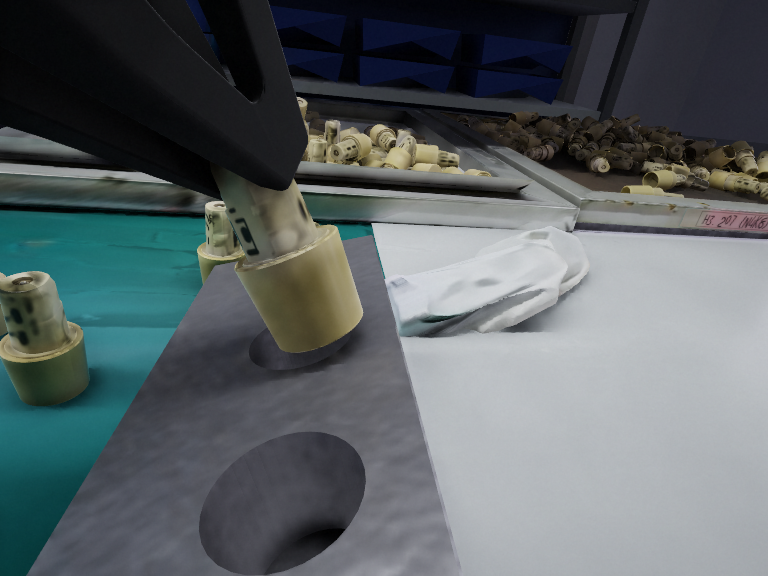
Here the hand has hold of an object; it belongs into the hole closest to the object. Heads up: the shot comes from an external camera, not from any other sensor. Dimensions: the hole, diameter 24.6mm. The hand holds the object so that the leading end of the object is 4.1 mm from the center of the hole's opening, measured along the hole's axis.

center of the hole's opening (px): x=301, y=337
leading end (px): x=321, y=327
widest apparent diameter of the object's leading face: 92 px
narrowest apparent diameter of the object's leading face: 34 px
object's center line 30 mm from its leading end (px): x=264, y=196
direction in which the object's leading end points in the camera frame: [0.32, 0.88, 0.34]
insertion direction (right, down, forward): [0.17, 0.89, 0.43]
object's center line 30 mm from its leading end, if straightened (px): x=285, y=193
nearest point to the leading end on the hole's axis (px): x=296, y=322
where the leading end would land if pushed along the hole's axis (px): x=325, y=343
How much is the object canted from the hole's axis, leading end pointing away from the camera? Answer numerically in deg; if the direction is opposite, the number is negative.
-7
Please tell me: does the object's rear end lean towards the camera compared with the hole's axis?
no
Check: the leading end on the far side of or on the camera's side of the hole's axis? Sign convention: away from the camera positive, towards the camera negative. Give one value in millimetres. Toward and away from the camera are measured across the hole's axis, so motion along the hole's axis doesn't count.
-5.8
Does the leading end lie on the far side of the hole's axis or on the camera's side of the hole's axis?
camera's side
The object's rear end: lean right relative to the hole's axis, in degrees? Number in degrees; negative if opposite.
-8
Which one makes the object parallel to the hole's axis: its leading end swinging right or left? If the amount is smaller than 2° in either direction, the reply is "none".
left
